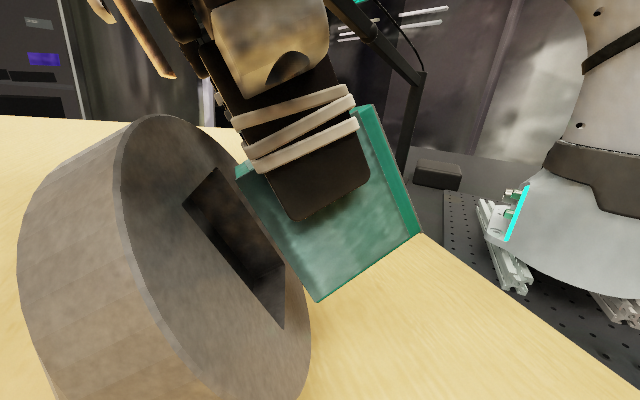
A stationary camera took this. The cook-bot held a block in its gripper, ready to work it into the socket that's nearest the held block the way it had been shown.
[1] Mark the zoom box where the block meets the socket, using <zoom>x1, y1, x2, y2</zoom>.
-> <zoom>130, 10, 520, 400</zoom>
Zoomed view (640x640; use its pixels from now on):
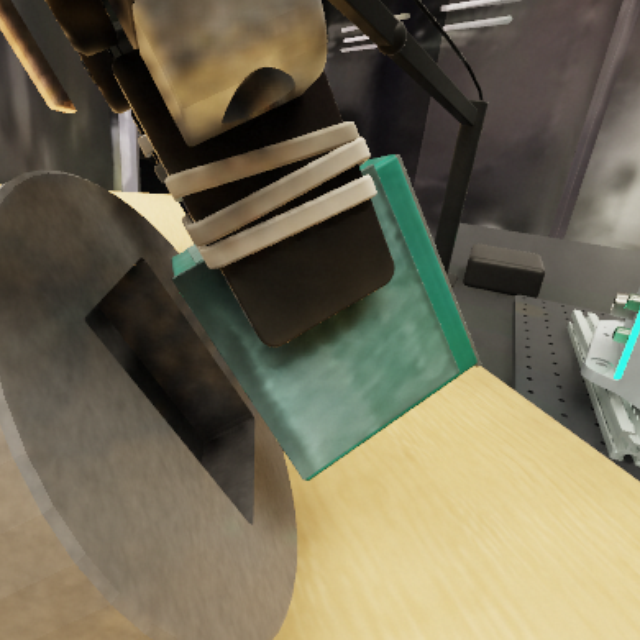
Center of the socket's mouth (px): [193, 382]
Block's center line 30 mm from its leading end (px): [372, 277]
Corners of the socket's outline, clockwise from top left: [142, 255], [255, 417], [253, 528], [83, 319]
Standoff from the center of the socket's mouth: 8 mm
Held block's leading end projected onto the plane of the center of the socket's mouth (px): [194, 383]
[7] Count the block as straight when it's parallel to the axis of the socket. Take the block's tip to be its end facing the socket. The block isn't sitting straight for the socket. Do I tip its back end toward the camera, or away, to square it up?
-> Toward
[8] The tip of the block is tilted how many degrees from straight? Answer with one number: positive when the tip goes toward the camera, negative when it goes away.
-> +14°
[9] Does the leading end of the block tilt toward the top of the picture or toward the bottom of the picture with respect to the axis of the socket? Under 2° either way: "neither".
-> Down
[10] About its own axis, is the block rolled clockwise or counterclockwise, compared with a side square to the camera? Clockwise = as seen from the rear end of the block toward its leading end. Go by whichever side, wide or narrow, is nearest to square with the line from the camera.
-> Counterclockwise
